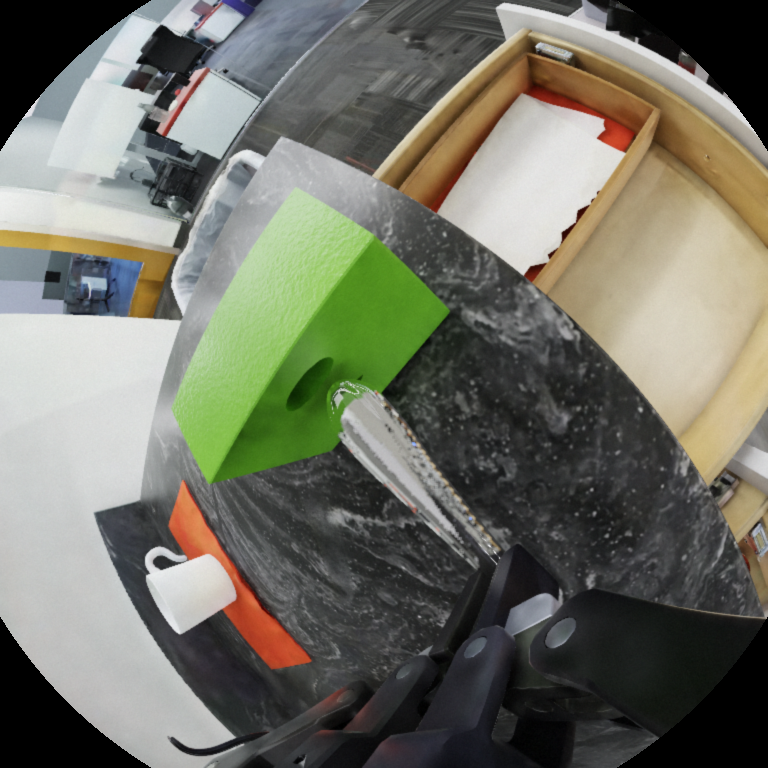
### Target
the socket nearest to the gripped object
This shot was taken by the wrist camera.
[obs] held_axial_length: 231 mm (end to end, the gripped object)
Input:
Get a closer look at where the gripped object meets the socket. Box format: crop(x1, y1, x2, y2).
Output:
crop(220, 310, 480, 570)
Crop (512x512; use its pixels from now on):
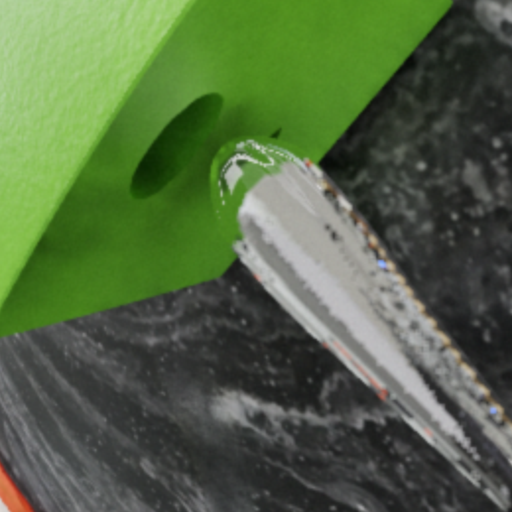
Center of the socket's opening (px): (175, 148)
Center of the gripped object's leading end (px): (223, 149)
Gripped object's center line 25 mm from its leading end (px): (315, 253)
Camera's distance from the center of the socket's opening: 10.3 cm
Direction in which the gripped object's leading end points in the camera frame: [-0.66, -0.68, 0.34]
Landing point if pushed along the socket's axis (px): (213, 138)
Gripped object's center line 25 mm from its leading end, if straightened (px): (316, 253)
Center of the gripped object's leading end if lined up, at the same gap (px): (184, 160)
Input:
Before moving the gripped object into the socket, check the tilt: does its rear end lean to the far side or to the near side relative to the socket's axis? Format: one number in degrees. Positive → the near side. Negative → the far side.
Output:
1
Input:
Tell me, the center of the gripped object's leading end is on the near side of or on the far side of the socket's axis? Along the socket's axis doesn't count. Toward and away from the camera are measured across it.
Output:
Far side
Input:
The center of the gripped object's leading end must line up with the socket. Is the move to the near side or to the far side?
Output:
Near side
